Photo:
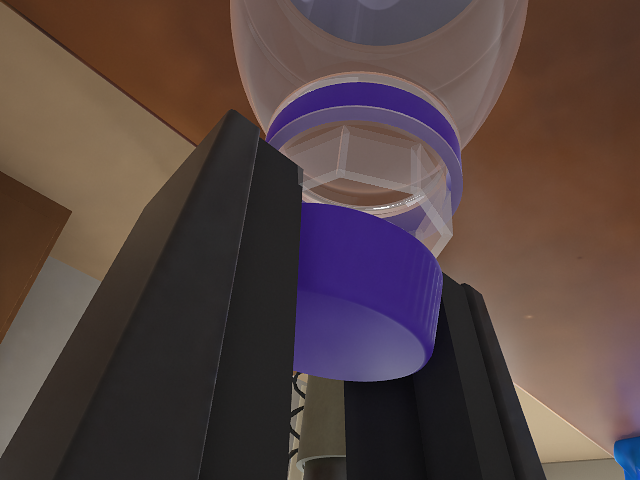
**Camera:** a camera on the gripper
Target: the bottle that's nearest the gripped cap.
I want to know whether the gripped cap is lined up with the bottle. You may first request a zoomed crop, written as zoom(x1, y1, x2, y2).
zoom(160, 110, 520, 470)
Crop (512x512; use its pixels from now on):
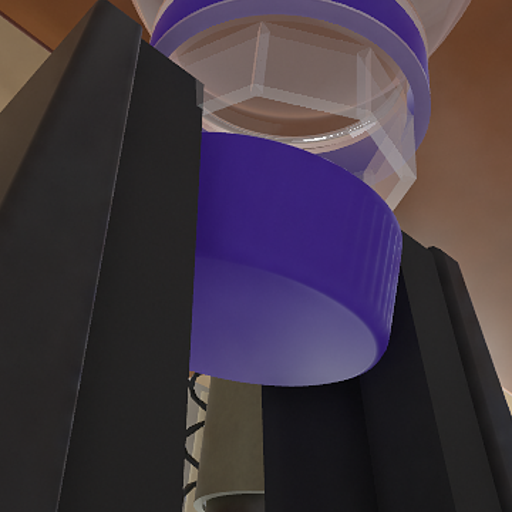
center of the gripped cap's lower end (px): [244, 227]
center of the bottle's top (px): [275, 181]
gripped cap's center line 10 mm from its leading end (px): [225, 312]
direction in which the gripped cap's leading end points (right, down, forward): [0.20, -0.82, 0.54]
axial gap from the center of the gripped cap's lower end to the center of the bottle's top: 2 mm
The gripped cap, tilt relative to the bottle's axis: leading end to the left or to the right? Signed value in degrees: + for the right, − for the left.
5
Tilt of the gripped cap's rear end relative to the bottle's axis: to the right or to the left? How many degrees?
left, 5°
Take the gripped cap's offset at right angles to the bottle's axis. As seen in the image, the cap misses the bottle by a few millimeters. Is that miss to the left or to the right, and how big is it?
To the left, 3 mm
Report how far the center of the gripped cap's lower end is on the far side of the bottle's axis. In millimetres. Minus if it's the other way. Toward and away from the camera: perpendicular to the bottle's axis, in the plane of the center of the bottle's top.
6
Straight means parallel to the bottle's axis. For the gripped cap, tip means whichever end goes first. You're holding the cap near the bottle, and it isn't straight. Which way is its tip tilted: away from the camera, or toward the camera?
toward
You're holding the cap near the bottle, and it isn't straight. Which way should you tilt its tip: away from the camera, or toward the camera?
away
